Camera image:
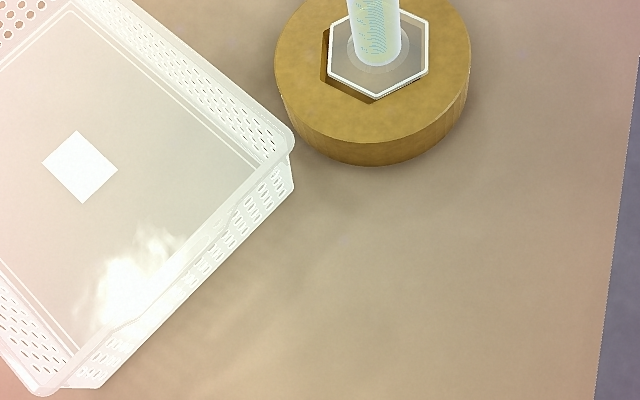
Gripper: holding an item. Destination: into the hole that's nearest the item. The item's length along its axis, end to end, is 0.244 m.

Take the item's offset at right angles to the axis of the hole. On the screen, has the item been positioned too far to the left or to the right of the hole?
It has been positioned too far to the right.
